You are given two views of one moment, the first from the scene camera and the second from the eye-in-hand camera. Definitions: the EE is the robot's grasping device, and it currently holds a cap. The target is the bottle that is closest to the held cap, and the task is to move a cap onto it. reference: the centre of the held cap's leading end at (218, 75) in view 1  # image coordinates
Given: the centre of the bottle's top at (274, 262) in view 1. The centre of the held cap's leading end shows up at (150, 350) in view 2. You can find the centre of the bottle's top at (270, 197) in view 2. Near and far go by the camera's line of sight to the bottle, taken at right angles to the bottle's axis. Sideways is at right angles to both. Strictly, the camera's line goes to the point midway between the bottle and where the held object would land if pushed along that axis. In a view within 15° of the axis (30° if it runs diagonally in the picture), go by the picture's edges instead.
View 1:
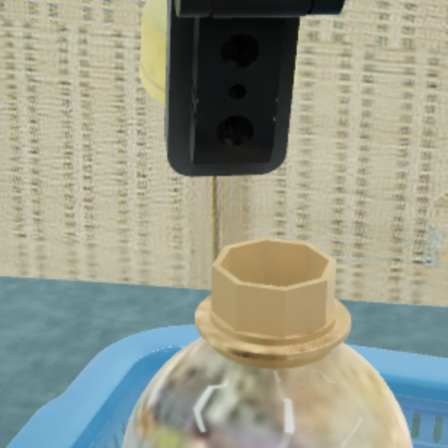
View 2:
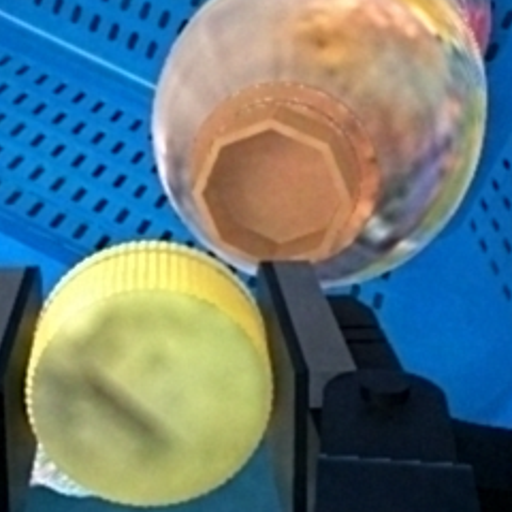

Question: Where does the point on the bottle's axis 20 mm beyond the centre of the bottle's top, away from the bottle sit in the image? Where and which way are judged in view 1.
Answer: (277, 168)

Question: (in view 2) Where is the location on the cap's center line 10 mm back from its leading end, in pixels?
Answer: (151, 385)

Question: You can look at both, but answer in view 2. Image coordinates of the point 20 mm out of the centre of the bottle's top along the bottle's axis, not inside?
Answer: (247, 239)

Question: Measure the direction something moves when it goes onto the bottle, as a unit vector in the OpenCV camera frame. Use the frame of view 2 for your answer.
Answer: [0.24, -0.22, 0.95]

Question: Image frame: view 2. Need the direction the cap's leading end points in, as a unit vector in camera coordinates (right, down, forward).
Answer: [-0.03, -0.23, 0.97]

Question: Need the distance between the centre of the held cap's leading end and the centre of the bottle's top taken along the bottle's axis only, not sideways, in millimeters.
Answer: 35.9

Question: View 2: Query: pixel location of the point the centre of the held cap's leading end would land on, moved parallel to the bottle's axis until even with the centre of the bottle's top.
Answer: (208, 256)

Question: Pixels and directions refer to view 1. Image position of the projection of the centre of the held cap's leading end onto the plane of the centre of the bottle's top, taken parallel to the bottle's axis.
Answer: (215, 244)

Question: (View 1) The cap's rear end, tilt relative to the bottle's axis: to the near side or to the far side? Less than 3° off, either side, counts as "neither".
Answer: Near side

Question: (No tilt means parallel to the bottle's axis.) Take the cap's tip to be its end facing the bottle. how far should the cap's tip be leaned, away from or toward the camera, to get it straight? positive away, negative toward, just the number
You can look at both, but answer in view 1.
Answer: -15°

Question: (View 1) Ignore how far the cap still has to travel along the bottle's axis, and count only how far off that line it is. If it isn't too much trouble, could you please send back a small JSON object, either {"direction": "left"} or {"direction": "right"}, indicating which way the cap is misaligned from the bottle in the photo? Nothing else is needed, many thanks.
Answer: {"direction": "left"}

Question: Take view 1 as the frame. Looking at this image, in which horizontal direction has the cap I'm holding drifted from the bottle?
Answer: To the left.

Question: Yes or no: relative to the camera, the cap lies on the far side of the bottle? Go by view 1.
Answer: Yes

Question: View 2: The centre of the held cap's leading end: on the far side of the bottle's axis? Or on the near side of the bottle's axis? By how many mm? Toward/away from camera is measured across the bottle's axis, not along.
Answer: 14.0 mm to the far side

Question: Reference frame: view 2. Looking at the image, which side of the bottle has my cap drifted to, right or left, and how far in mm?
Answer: Left, 3.7 mm

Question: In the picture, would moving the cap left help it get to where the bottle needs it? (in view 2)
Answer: No
